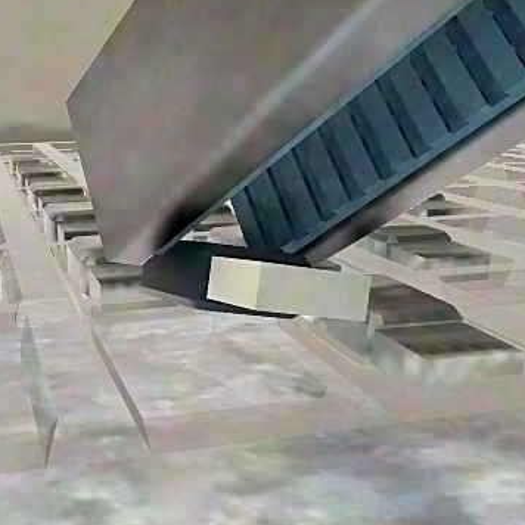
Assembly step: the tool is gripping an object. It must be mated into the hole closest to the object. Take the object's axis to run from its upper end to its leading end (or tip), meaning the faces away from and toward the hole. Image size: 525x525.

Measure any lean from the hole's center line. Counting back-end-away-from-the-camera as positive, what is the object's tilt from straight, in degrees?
14 degrees

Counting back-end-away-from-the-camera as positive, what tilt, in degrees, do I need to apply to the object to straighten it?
-14 degrees

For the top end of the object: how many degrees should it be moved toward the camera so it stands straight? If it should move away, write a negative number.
+14°

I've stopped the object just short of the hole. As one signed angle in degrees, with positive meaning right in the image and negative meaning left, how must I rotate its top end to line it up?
-7°

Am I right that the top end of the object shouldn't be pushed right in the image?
Yes

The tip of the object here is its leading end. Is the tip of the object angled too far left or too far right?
Too far left

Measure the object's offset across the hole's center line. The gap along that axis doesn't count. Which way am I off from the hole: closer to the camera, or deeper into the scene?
Closer to the camera.

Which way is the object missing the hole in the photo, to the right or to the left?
It's missing it to the right.
